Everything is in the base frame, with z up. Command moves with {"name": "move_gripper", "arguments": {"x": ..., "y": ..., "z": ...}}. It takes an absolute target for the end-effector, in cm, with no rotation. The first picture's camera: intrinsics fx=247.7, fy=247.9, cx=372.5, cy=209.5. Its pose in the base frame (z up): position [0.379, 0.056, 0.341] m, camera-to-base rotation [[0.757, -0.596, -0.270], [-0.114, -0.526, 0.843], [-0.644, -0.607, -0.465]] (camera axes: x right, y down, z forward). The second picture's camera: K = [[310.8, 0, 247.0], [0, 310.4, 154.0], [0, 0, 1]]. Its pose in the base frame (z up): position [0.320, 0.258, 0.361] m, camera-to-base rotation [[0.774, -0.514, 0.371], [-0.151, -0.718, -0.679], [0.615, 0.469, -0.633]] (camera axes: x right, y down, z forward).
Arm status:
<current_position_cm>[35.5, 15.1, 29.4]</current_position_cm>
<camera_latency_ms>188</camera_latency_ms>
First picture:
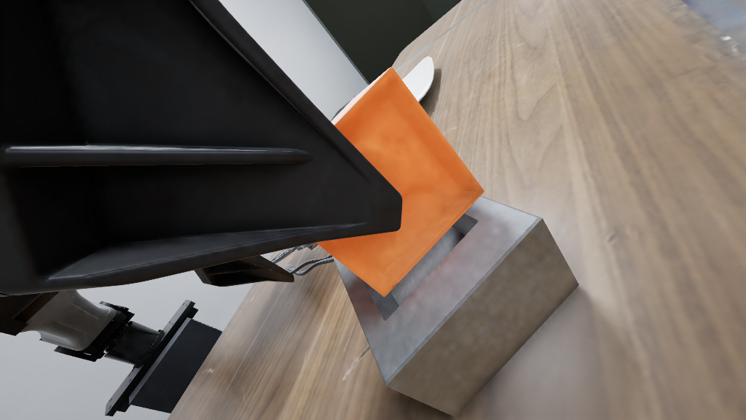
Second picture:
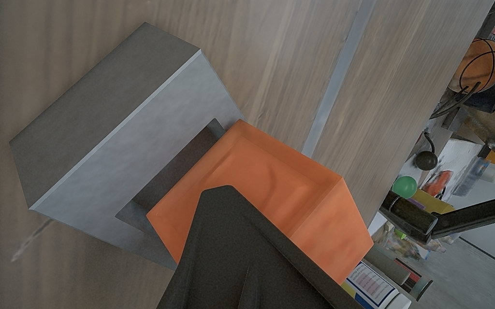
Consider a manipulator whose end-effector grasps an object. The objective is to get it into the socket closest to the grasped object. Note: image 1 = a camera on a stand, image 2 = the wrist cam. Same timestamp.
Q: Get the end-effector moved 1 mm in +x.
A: {"name": "move_gripper", "arguments": {"x": 35.6, "y": 15.1, "z": 29.4}}

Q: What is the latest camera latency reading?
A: 188 ms

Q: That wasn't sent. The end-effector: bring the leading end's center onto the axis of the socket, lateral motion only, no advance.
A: {"name": "move_gripper", "arguments": {"x": 34.6, "y": 15.3, "z": 29.4}}
